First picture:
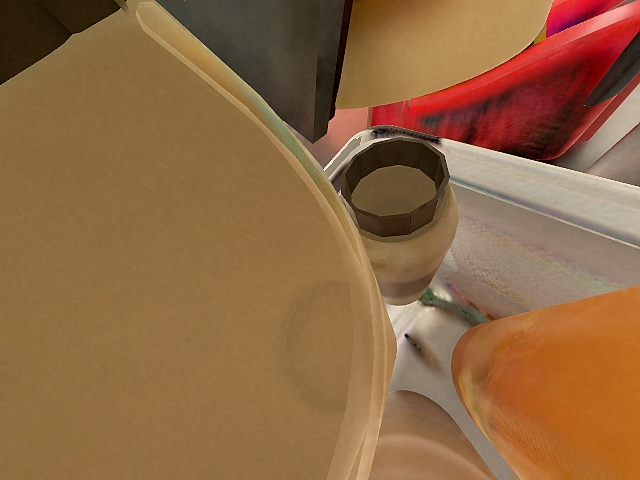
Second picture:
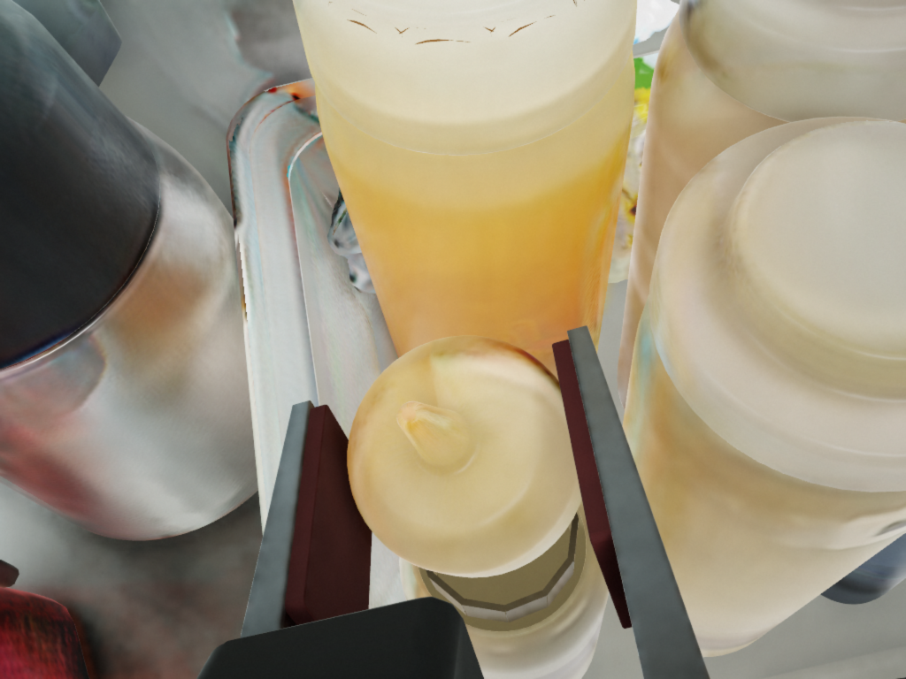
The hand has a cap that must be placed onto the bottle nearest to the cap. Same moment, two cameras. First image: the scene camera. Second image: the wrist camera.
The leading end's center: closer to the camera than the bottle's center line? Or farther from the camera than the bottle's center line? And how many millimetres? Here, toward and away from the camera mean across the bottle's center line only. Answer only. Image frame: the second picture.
farther, 3.1 mm

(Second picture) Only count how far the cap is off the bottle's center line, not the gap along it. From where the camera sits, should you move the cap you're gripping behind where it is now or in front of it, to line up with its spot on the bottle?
In front

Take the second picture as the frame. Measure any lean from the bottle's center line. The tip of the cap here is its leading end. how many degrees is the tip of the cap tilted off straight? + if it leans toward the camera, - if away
-7°

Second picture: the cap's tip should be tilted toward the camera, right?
yes

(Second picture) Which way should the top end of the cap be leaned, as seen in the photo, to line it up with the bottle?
Right
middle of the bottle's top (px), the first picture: (390, 175)
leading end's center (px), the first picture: (399, 61)
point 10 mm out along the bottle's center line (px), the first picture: (389, 153)
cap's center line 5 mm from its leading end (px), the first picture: (399, 28)
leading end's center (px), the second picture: (476, 461)
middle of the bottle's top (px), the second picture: (495, 526)
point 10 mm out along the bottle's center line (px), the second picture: (492, 514)
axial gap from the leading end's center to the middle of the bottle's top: 35.0 mm
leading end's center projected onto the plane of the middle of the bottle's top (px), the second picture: (490, 514)
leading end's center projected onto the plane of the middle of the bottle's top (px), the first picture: (398, 177)

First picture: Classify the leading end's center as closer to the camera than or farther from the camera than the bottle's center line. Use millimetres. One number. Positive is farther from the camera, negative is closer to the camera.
-1.4

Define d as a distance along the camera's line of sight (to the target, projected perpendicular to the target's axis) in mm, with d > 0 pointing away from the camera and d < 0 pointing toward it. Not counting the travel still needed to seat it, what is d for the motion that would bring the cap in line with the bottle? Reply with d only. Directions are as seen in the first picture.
1.4
